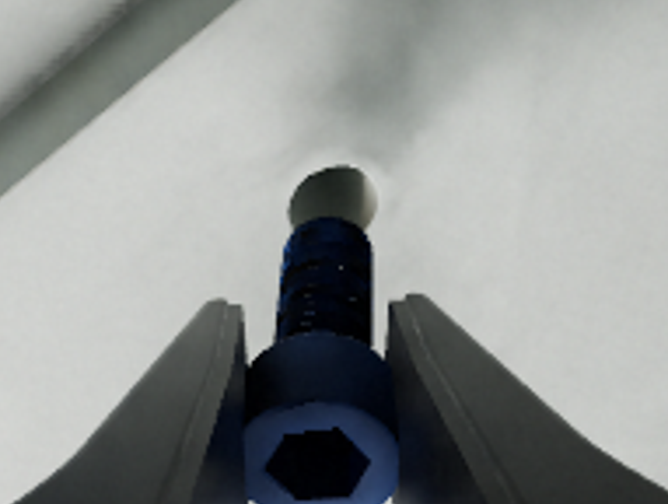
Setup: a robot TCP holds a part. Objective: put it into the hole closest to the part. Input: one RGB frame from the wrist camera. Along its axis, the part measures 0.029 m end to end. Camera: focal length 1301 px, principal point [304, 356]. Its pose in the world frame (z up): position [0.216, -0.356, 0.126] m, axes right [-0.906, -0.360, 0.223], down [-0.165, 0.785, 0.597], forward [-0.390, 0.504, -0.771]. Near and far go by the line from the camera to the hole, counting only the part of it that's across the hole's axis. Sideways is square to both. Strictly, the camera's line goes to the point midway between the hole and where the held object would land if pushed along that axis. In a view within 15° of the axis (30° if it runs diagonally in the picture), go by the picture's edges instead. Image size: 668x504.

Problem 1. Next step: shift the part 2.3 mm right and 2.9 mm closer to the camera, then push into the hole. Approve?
Not yet. That move goes the wrong way. Tilt the part's rear end 14 deg right and 6 deg farther from the camera, pivoting on its leading end. Shift the part 2.3 mm right and 2.9 mm farther from the camera. Then push it straight in.
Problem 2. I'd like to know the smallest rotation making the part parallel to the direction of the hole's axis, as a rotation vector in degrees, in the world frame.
[5, -14, 0]
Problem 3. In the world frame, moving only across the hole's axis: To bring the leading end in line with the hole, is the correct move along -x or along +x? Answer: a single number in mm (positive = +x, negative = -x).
-3.7
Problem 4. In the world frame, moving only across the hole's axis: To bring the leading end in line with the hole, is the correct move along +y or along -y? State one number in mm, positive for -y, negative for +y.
-0.6
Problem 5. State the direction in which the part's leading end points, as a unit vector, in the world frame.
[-0.25, -0.09, -0.96]
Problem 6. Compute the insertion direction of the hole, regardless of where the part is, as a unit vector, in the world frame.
[0.00, 0.00, -1.00]
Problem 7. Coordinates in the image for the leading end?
[328, 252]
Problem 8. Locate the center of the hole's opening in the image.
[334, 207]
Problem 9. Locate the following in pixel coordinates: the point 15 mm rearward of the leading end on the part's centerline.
[323, 353]
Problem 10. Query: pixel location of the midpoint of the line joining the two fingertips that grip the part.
[307, 333]
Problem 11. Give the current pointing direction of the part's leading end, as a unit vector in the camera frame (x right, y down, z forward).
[0.04, -0.61, 0.79]
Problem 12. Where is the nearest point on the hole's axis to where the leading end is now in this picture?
[361, 266]
